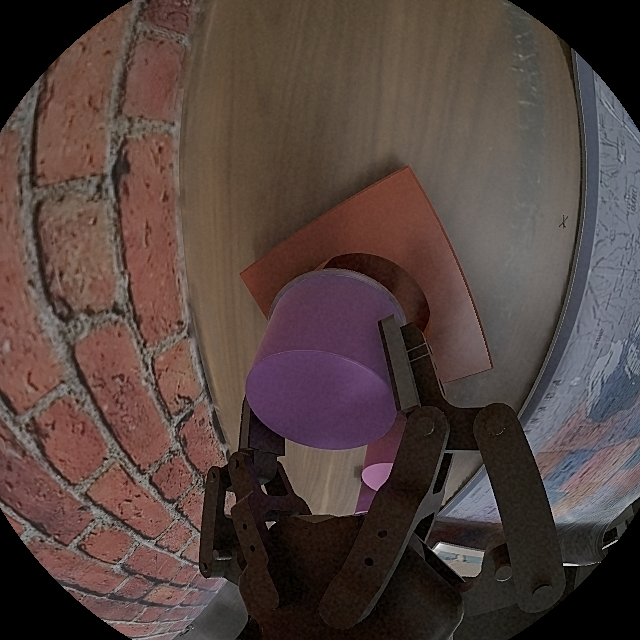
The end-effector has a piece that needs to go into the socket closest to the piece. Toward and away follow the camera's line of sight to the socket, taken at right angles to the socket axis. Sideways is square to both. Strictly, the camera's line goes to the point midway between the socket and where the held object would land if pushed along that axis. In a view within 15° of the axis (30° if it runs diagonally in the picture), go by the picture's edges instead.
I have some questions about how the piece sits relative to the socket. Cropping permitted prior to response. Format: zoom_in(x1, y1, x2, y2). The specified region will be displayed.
zoom_in(180, 170, 470, 460)
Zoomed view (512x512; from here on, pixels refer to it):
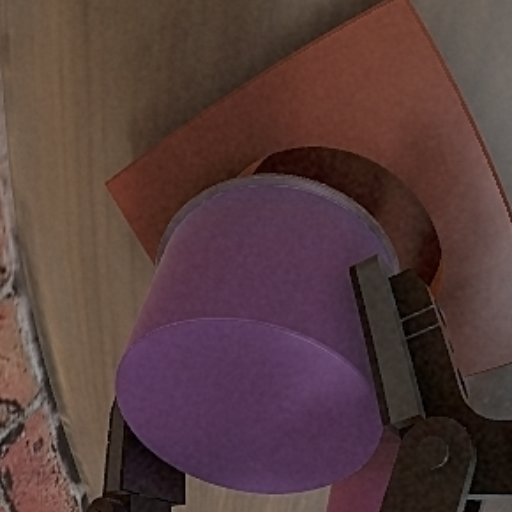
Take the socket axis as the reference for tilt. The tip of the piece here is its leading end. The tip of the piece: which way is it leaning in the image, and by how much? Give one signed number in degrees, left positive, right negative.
12.5°
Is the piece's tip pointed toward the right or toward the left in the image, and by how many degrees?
Toward the left, 12.5°
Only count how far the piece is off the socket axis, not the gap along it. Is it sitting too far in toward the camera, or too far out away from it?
Too far out away from it
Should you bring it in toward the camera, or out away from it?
In toward the camera
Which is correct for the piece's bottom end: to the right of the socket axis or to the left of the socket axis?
Left
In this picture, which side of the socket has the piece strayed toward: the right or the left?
It has strayed toward the left.
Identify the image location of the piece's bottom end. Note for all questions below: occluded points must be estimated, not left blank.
(276, 290)
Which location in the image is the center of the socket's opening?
(319, 268)
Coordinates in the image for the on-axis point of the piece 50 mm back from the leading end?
(245, 417)
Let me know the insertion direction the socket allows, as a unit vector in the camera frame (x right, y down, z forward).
[0.38, -0.43, 0.82]
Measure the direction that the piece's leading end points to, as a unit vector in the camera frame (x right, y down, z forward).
[0.18, -0.52, 0.84]
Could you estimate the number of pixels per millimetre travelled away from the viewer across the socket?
2.7
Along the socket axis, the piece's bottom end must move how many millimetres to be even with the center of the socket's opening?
13.3 mm
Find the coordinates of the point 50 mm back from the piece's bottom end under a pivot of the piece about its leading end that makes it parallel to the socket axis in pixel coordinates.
(200, 396)
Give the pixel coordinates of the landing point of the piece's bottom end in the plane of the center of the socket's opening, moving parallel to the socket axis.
(289, 271)
